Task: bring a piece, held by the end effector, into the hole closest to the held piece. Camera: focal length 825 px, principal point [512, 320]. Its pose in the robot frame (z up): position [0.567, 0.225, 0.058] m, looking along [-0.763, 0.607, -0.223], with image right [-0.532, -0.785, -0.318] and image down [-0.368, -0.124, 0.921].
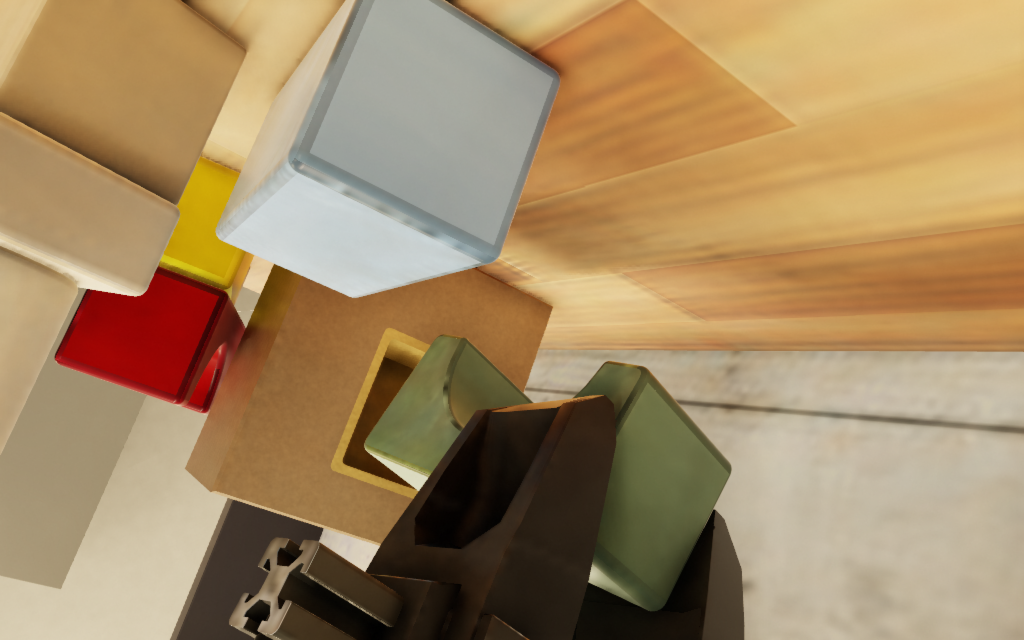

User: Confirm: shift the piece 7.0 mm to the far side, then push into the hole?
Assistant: Not yet. Swing the piece's rear end 5 degrees toward the top of the picture and 12 degrees to the near side, pivoting on its leading end. Roll it 14 degrees counterclockwise, as seen from its rear end. Then make that move, and guide it straight in.
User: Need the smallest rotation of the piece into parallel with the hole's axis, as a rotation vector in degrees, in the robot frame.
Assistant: [2, 1, 13]
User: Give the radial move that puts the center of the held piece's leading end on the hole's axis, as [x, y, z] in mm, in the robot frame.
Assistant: [-6.1, -3.0, -1.5]
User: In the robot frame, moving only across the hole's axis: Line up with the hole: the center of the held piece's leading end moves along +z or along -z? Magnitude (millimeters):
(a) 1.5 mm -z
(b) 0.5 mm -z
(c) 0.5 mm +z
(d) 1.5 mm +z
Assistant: a
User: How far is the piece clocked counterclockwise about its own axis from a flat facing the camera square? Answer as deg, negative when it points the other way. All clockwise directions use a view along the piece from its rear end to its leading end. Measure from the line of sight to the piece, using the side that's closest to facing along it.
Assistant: -19
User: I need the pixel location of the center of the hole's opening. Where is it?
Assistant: [425, 422]
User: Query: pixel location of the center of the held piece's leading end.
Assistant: [444, 426]
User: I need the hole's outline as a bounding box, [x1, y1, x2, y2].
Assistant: [341, 337, 501, 505]
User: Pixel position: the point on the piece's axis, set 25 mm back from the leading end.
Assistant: [517, 448]
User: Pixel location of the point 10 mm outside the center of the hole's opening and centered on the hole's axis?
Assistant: [440, 424]
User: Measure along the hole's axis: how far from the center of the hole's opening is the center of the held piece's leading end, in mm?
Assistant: 28.6 mm
